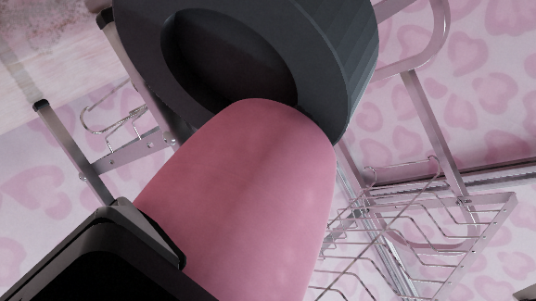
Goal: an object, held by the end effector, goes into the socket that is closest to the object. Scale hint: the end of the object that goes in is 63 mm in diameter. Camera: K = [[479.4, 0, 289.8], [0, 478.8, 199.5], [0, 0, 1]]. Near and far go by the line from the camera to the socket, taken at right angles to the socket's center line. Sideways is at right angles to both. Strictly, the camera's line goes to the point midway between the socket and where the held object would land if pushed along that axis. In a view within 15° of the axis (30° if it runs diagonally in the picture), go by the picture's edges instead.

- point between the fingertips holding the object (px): [197, 279]
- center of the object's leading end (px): [279, 143]
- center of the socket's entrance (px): [227, 75]
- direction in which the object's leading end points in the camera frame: [0.38, -0.76, 0.53]
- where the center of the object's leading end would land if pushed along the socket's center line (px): [282, 138]
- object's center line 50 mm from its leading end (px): [231, 228]

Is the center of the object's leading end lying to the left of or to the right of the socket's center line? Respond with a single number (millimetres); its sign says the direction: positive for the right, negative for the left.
34.8
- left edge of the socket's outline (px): [160, 31]

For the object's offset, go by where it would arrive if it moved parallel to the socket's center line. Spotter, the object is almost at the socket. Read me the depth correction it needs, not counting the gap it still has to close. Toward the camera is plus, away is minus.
+17.7 mm

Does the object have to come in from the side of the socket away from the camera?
Yes
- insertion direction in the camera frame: [0.40, -0.79, 0.46]
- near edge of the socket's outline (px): [250, 27]
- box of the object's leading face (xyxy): [225, 96, 335, 183]

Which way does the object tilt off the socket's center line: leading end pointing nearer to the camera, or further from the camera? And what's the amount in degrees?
further, 5 deg

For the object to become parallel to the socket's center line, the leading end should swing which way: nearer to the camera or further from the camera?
nearer
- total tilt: 5 deg
